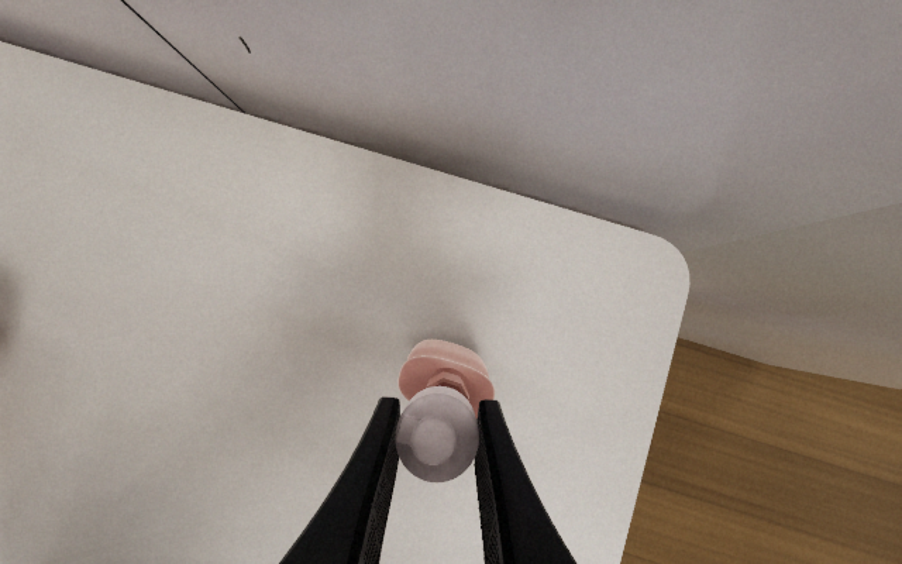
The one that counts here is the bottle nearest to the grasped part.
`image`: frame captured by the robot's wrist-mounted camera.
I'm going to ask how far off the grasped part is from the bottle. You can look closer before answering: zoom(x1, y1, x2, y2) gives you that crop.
zoom(370, 340, 520, 490)
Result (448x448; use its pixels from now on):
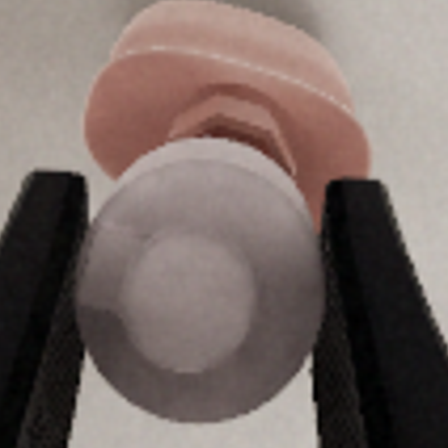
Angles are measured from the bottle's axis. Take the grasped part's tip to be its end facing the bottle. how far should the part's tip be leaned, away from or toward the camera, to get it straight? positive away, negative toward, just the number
-4°
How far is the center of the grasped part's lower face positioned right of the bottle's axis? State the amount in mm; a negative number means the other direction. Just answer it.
-2
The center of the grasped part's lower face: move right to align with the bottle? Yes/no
yes
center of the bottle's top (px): (224, 186)
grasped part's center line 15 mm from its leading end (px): (198, 294)
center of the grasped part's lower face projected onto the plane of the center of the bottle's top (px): (211, 187)
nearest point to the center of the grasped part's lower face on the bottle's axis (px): (219, 248)
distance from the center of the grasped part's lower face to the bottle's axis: 2 mm
